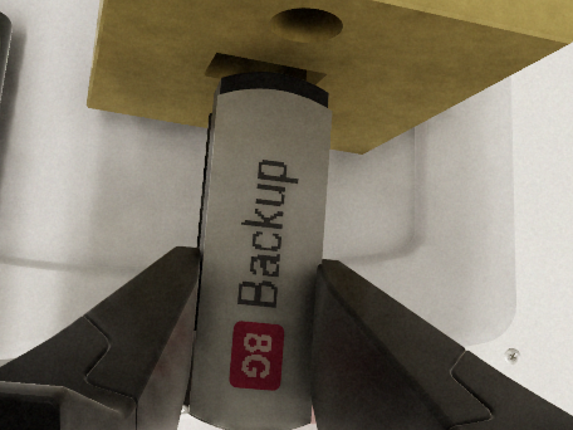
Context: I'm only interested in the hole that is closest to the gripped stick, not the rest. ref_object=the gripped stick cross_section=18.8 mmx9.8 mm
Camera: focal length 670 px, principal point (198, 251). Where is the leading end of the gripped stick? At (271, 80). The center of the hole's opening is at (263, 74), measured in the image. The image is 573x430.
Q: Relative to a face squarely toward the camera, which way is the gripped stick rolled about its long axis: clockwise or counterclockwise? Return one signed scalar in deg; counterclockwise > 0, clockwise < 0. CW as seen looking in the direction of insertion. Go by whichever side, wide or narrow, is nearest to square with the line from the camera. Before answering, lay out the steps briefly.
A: Across its leading end, its midline runs from (228, 74) to (313, 87)
Square to the camera, that would run from (227, 78) to (315, 83)
So it's rolled about 13° clockwise
Final answer: -13
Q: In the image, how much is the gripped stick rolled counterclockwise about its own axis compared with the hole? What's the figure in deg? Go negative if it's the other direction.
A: 4
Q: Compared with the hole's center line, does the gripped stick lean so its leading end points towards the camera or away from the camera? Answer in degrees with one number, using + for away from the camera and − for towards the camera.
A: 0
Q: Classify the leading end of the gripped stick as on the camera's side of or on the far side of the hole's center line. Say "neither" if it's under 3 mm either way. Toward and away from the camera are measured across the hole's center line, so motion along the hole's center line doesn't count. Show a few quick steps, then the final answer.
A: Leading end at (271, 80), hole at (263, 74)
Gap along the axis ≈ 3.2 mm
Pushed straight in, it lands at (273, 62)
Its miss has a component of 12.9 px towards the camera
Scale that way ≈ 2.35 px/mm
Offset = 12.9 / 2.35 = 5.5 mm
Final answer: Camera's side
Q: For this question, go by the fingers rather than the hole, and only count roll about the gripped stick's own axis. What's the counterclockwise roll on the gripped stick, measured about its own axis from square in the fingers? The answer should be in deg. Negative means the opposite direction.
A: -7
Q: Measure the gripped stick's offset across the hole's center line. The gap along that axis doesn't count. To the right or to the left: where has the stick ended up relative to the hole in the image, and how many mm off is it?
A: To the right, 1.4 mm
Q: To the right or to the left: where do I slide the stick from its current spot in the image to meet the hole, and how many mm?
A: To the left, 1.4 mm
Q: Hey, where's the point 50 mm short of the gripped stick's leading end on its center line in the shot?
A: (247, 383)
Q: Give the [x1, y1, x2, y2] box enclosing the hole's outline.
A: [202, 52, 328, 94]
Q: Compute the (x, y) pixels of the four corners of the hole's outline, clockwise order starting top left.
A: (216, 52), (328, 74), (304, 94), (202, 75)
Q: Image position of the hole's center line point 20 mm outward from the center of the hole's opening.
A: (252, 185)
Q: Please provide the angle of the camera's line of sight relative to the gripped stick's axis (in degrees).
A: 68 degrees
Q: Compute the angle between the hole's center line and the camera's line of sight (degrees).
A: 68 degrees
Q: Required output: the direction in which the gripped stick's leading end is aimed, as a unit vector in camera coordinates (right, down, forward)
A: [0.09, -0.99, 0.13]
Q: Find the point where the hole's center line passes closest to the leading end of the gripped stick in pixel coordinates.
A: (261, 92)
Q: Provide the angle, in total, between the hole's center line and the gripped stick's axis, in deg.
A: 1 degree
